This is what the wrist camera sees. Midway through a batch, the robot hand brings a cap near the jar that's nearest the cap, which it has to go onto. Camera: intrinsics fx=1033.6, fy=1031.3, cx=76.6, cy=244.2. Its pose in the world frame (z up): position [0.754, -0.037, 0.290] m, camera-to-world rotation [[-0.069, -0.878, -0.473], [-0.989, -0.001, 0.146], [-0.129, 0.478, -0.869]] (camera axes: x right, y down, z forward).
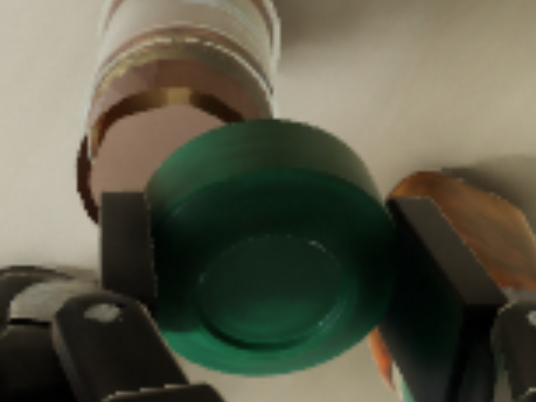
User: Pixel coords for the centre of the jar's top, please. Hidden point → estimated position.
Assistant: (168, 179)
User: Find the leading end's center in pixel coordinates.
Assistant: (255, 222)
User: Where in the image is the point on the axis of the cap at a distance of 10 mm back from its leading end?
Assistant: (263, 258)
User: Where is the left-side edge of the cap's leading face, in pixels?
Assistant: (135, 225)
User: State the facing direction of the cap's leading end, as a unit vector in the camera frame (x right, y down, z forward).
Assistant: [0.02, -0.60, 0.80]
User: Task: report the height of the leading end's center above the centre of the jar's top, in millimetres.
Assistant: 17.9
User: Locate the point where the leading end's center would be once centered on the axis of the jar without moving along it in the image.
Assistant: (163, 224)
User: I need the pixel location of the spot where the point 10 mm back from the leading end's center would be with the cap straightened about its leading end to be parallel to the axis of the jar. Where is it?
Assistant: (257, 251)
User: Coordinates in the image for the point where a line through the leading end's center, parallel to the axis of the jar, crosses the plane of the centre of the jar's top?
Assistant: (253, 177)
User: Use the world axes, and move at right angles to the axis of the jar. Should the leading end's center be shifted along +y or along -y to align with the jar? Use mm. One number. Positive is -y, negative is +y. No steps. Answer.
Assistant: -15.4
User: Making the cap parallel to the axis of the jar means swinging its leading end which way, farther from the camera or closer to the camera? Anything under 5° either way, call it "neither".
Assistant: Farther
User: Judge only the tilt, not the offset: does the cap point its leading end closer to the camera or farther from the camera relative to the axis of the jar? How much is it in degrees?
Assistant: 8.2° closer
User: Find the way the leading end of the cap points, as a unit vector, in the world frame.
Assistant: [0.15, 0.10, -0.98]
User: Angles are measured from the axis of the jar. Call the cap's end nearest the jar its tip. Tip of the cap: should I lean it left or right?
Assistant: Right.
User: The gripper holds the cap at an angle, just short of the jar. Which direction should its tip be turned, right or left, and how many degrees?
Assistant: Right, 6.0 degrees
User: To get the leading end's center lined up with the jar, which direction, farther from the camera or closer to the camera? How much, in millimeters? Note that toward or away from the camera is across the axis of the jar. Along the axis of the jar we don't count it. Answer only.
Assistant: 0.9 mm farther
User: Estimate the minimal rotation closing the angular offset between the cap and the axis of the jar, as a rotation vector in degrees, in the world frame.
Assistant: [-6, 8, 0]
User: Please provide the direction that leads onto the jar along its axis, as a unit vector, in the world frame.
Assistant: [0.00, 0.00, -1.00]
